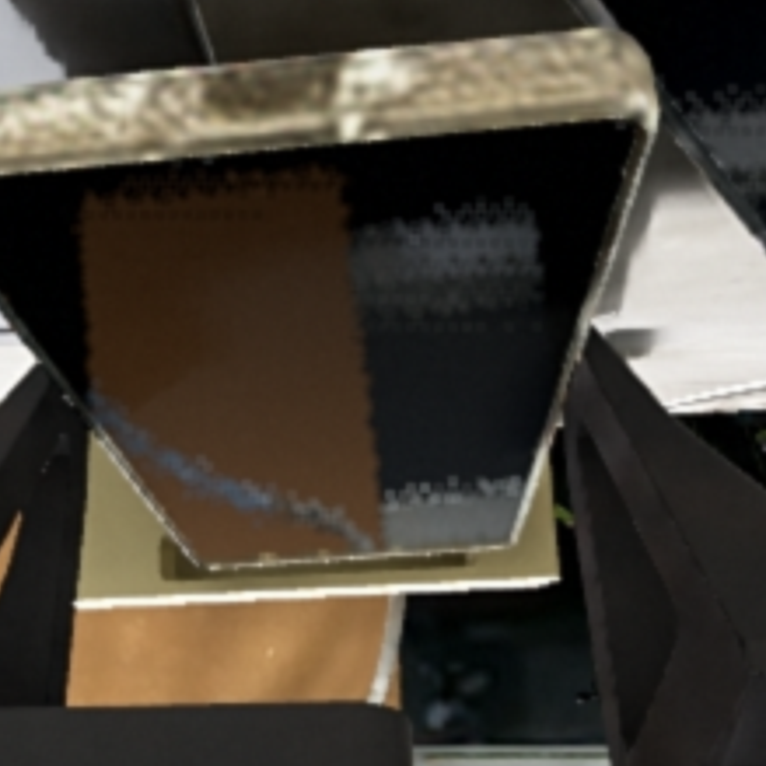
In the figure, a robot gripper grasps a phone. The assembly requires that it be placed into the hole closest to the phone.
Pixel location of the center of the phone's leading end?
x=354, y=539

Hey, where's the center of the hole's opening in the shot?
x=317, y=549

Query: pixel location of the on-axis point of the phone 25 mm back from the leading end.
x=348, y=509

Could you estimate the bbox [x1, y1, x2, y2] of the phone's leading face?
[203, 507, 509, 570]

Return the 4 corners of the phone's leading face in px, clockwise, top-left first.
x=203, y=528, x=505, y=507, x=509, y=549, x=204, y=570

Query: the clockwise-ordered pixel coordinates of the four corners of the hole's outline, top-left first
x=158, y=532, x=474, y=516, x=478, y=566, x=159, y=582

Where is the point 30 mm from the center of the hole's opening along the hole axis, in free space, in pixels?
x=313, y=538

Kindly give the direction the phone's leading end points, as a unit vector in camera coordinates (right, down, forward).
[0.08, 0.34, 0.94]

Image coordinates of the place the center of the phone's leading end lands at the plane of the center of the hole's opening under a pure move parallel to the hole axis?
x=354, y=542

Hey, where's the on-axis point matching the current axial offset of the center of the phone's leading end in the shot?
x=316, y=546

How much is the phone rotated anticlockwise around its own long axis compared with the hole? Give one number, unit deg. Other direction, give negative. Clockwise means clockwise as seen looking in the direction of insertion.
1

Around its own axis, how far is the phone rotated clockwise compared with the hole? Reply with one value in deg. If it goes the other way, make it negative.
-1

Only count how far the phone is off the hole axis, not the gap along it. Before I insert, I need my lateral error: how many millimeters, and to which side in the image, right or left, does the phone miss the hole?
9.2 mm, right

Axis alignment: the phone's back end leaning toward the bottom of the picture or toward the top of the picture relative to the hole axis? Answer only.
up

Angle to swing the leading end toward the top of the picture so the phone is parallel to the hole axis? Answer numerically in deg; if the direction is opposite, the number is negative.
10

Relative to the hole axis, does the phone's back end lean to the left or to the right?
left

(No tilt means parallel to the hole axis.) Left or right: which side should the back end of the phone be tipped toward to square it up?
Right

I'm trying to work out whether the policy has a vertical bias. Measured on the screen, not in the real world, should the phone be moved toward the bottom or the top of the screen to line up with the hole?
Bottom
